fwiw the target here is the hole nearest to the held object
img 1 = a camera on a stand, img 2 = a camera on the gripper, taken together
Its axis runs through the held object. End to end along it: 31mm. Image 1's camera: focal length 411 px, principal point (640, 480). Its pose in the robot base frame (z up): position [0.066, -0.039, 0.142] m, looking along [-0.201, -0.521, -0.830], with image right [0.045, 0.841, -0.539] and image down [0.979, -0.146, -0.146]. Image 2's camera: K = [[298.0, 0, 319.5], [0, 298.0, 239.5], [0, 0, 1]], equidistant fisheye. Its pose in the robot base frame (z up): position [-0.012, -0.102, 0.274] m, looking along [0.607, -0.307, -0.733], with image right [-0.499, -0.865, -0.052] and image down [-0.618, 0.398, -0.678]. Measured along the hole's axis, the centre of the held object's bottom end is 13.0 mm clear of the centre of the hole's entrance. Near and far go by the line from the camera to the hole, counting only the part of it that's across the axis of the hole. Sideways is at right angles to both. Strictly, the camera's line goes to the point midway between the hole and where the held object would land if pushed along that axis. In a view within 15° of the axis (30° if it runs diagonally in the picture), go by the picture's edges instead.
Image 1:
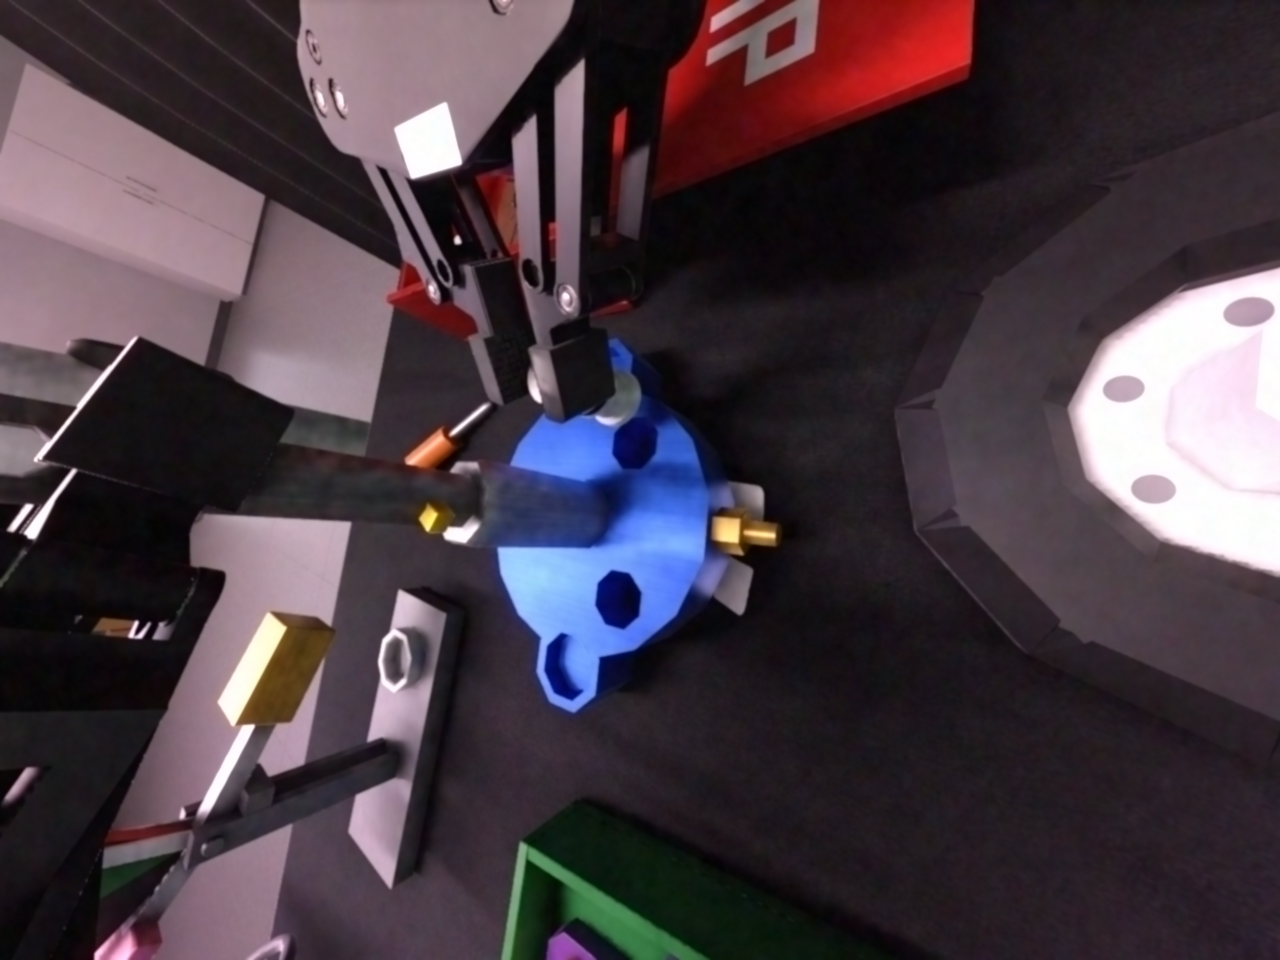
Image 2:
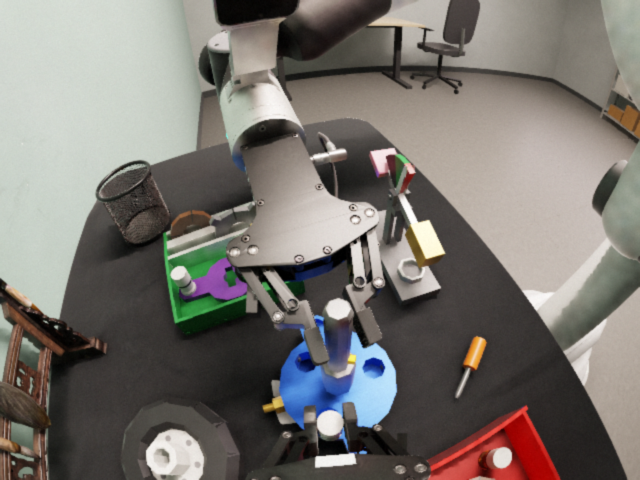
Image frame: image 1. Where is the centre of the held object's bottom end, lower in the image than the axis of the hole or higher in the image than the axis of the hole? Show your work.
Leading end at (620, 400), hole at (634, 443)
Gap along the axis ≈ 13.0 mm
Pushed straight in, it lands at (642, 411)
Its miss has a component of 32.1 px toward the top of the picture
Scale that way ≈ 2.85 px/mm
Offset = 32.1 / 2.85 = 11.3 mm
Answer: Higher
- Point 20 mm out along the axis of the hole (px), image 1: (598, 429)
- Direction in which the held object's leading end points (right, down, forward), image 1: [0.57, 0.10, 0.82]
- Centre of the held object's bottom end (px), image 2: (330, 430)
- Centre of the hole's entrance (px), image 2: (328, 418)
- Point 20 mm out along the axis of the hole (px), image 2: (327, 414)
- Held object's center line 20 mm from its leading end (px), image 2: (330, 425)
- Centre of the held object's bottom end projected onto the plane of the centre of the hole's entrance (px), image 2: (330, 431)
